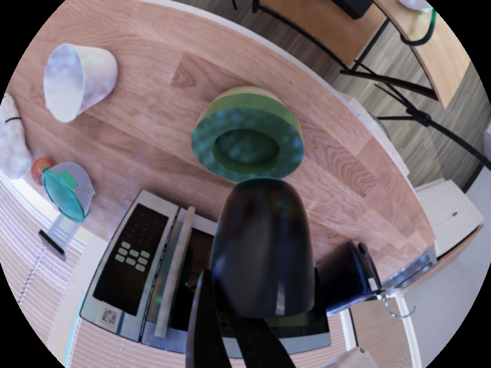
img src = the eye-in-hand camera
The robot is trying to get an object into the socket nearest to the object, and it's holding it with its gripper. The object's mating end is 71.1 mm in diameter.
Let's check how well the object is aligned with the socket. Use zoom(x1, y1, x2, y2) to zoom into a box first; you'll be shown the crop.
zoom(100, 40, 390, 330)
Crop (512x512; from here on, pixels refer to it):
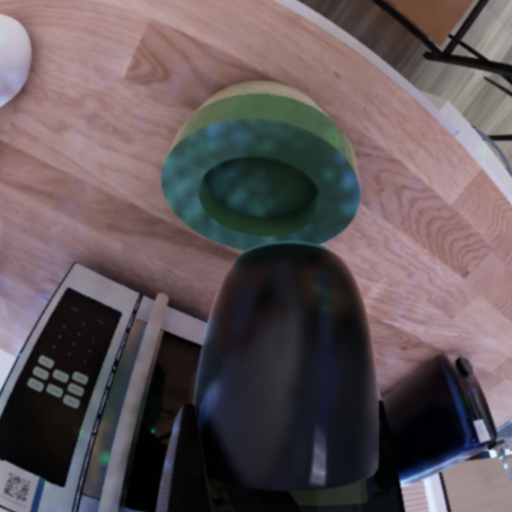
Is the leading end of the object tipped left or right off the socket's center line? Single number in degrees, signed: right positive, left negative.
-3
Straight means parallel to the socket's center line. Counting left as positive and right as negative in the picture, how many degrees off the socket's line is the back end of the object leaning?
-3°
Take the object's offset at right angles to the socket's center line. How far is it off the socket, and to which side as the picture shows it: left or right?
20.7 mm to the right
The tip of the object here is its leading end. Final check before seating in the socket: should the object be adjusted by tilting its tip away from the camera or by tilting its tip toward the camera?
It should be adjusted by tilting its tip 3° away from the camera.
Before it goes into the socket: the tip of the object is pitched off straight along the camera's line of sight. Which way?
Toward the lens
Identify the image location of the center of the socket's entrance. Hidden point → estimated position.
(258, 202)
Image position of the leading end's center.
(289, 267)
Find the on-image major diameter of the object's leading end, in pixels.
110 px
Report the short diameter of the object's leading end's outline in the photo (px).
47 px
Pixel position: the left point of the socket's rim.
(198, 197)
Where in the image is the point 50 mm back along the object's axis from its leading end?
(287, 362)
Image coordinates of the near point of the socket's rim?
(259, 156)
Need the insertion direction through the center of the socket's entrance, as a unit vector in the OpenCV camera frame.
[0.11, -0.86, 0.50]
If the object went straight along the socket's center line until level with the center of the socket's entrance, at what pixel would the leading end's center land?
(293, 209)
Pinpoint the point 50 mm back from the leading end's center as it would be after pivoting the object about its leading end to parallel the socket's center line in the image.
(282, 361)
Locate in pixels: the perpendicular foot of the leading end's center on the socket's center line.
(250, 259)
